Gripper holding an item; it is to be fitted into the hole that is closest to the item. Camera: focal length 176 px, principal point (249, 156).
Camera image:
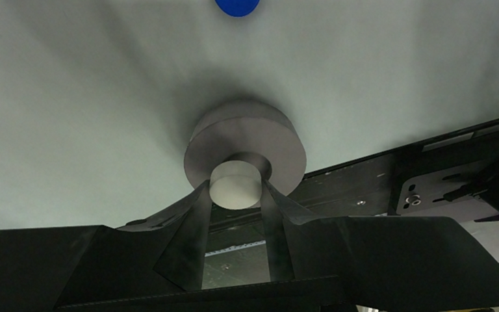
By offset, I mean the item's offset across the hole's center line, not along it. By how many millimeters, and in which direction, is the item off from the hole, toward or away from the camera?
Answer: 1.8 mm away from the camera
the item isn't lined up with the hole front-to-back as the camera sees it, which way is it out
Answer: back, away from the camera
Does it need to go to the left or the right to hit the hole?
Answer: right
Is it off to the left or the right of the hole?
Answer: left
